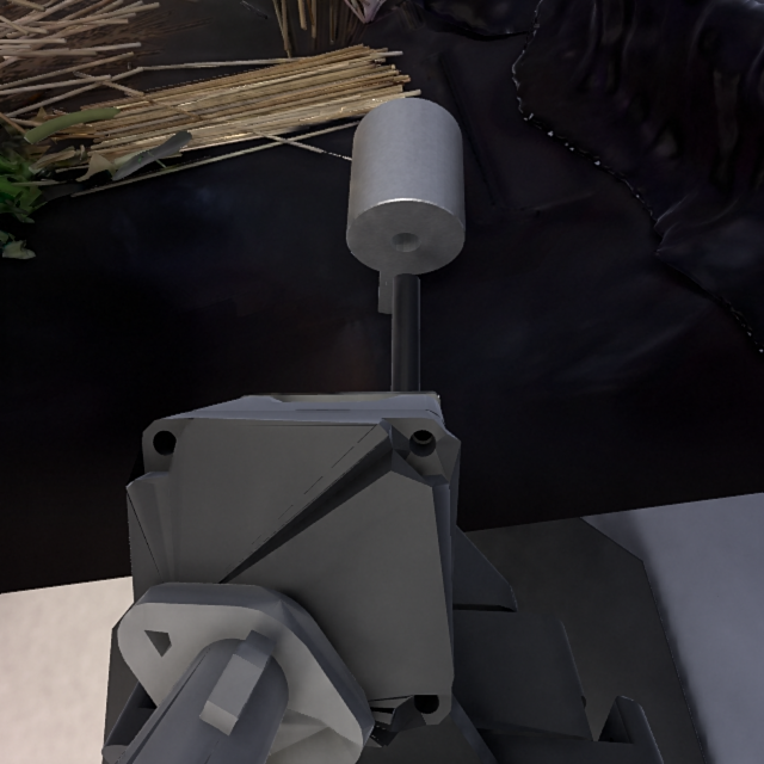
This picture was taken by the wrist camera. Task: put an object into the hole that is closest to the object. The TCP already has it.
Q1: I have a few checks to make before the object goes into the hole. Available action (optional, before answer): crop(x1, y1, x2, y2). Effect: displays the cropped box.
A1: crop(330, 150, 550, 370)
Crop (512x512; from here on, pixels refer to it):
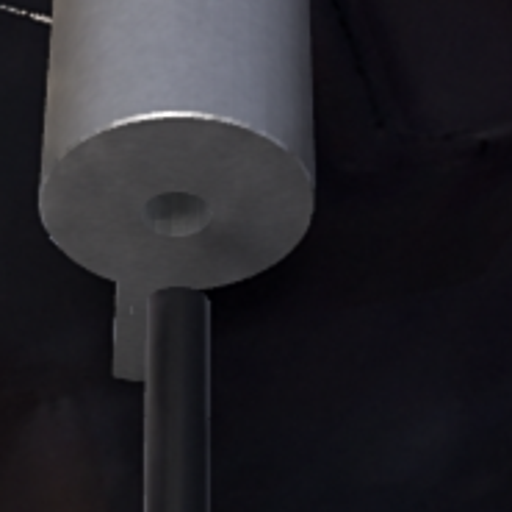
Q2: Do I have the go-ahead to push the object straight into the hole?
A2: No. Swing the object's tail end 4.9° toward the viewer, pivoting on its leading end. Then slide it straight in.
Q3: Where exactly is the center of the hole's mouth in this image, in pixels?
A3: (176, 215)
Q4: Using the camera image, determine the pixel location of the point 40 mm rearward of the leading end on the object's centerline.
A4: (175, 493)
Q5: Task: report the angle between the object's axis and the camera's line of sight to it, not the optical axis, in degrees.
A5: 62.7°
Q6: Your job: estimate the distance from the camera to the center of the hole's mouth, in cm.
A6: 21.1 cm
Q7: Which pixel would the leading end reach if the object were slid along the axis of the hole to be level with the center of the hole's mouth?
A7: (179, 214)
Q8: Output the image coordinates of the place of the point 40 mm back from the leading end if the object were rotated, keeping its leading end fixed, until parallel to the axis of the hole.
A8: (174, 487)
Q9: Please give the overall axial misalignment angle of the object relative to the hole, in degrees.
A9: 4.9°
